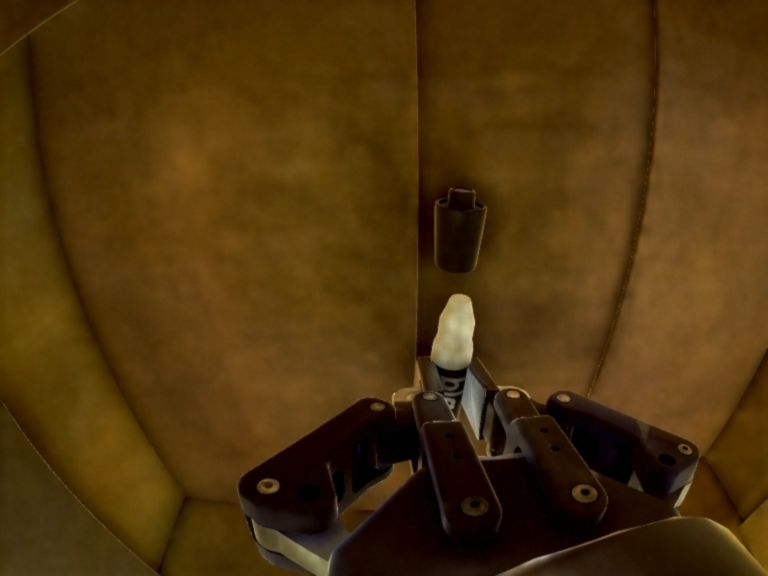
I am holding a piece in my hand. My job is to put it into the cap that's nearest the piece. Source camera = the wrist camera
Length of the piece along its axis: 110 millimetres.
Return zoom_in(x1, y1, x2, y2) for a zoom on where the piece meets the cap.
zoom_in(360, 210, 570, 420)
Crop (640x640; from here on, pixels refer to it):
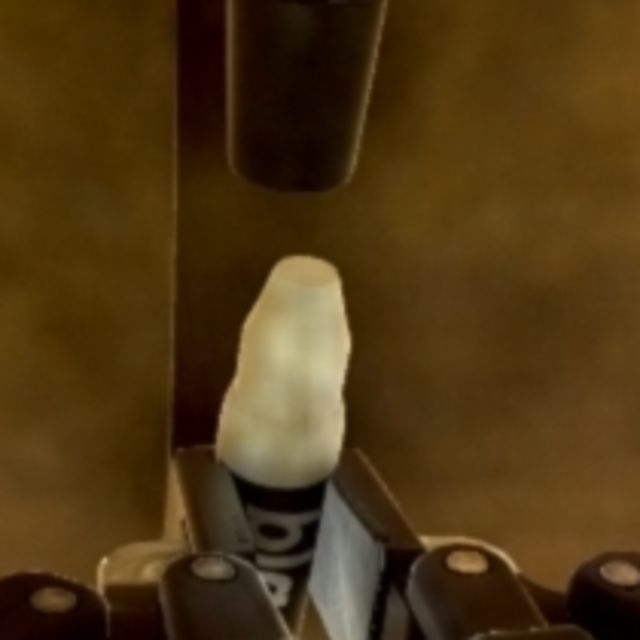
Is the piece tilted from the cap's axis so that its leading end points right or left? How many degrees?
1 degree right
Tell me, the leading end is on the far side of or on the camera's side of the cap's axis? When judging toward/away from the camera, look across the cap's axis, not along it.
far side
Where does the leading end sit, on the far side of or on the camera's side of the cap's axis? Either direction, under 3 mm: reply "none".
none
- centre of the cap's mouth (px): (290, 164)
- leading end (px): (307, 271)
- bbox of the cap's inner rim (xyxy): [229, 141, 350, 190]
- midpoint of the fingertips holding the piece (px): (261, 503)
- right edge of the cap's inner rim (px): (350, 171)
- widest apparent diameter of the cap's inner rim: 121 px
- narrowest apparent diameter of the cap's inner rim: 48 px
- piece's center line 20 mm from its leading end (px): (286, 399)
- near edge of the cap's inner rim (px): (286, 189)
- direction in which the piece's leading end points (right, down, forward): [0.04, -0.89, -0.46]
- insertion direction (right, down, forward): [0.02, -0.89, -0.46]
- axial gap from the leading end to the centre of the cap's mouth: 15 mm
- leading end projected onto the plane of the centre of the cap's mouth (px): (320, 163)
